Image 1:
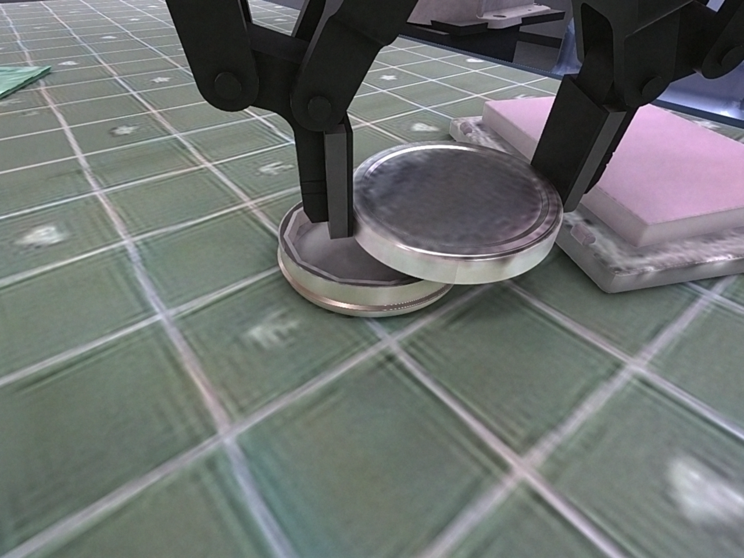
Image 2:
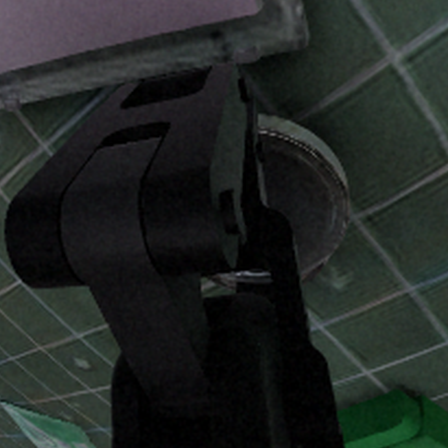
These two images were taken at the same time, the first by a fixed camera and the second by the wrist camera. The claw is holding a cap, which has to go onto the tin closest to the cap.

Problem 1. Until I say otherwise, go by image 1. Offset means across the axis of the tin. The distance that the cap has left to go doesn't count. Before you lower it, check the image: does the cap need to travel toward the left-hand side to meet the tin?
Yes
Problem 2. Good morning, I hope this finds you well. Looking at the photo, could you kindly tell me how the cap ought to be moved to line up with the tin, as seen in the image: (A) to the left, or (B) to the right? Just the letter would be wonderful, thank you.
A
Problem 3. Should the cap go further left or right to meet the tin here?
left
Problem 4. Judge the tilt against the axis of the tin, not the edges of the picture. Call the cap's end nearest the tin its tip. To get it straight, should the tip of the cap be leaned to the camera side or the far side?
Lean it 4° to the camera side.
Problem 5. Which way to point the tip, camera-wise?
Toward the camera.
